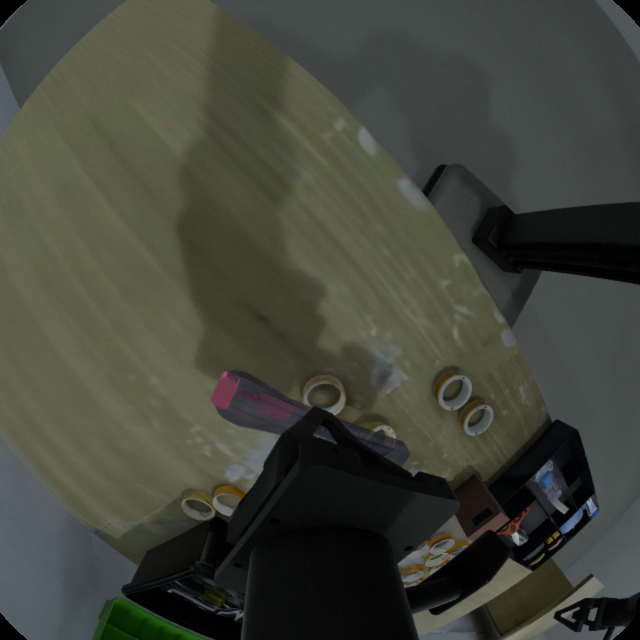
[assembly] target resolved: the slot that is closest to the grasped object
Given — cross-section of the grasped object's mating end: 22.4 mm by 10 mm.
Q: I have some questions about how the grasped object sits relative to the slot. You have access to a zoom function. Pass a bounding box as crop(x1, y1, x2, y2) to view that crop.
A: crop(230, 280, 510, 560)
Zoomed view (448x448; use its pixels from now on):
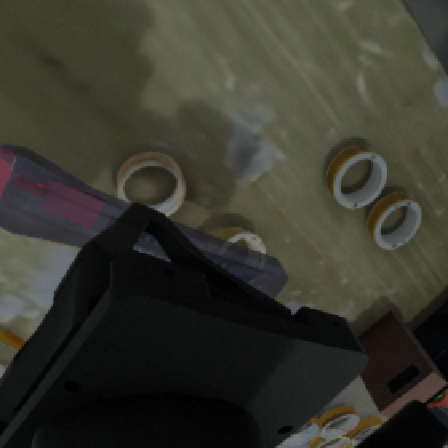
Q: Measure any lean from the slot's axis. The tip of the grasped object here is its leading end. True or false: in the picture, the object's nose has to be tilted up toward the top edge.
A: False
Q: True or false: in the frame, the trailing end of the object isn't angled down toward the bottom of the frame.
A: False
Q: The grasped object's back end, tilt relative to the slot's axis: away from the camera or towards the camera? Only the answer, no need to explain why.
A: away
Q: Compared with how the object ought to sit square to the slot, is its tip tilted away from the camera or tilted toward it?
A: Toward it
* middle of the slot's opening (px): (403, 378)
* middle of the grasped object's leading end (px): (278, 284)
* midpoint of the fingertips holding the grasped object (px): (132, 233)
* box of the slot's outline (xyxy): [386, 362, 420, 394]
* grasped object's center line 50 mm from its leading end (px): (189, 255)
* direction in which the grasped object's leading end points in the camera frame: [0.88, 0.43, 0.20]
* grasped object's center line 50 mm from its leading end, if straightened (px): (209, 228)
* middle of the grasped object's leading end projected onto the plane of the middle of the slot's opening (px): (403, 378)
